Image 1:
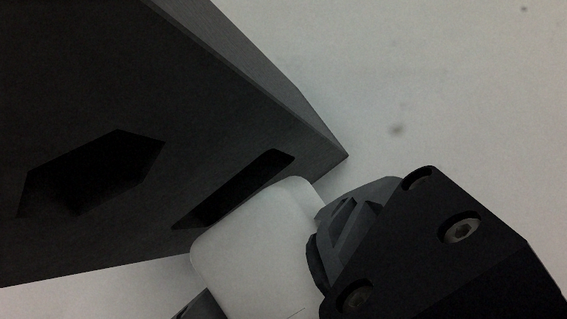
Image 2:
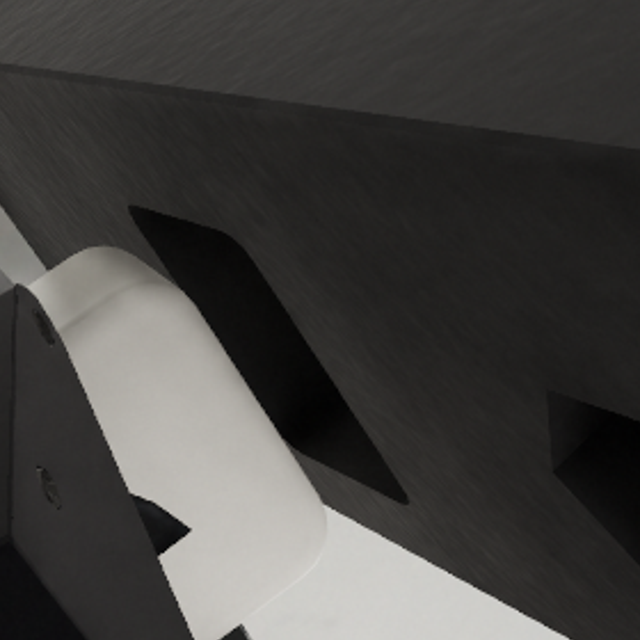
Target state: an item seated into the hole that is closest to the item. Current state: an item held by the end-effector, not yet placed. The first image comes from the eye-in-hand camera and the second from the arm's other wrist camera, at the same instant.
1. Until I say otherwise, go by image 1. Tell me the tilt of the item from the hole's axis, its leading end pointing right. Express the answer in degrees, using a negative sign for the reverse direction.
-1
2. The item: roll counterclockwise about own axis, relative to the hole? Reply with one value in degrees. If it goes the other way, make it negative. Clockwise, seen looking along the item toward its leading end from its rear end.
6
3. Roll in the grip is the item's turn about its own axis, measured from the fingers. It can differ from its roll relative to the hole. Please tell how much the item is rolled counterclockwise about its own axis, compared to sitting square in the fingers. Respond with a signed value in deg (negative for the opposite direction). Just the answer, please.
7
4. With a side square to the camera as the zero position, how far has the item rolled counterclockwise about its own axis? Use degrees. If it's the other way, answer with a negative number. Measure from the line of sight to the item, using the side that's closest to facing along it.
25
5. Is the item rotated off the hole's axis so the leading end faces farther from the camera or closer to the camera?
closer
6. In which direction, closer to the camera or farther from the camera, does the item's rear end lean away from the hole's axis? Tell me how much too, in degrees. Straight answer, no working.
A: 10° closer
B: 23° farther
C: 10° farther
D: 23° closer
C
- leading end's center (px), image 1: [242, 206]
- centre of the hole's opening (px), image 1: [236, 191]
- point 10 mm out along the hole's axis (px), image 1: [253, 217]
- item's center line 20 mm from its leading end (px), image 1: [279, 259]
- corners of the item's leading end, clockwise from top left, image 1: [184, 246], [271, 182], [295, 171], [220, 225]
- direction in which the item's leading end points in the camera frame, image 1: [-0.57, -0.81, 0.09]
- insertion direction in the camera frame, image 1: [-0.56, -0.79, 0.27]
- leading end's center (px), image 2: [229, 378]
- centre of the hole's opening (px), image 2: [265, 352]
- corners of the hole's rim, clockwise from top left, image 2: [119, 200], [236, 235], [418, 512], [288, 446]
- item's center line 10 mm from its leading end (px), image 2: [157, 429]
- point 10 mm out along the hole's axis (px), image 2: [201, 410]
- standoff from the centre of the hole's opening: 5 mm
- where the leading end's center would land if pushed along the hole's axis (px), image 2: [262, 347]
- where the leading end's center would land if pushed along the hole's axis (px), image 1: [234, 193]
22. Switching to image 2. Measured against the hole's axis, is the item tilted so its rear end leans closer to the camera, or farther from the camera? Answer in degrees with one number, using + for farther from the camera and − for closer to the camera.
8
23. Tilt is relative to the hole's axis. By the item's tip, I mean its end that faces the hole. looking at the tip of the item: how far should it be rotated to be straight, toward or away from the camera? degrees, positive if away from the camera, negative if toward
+8°
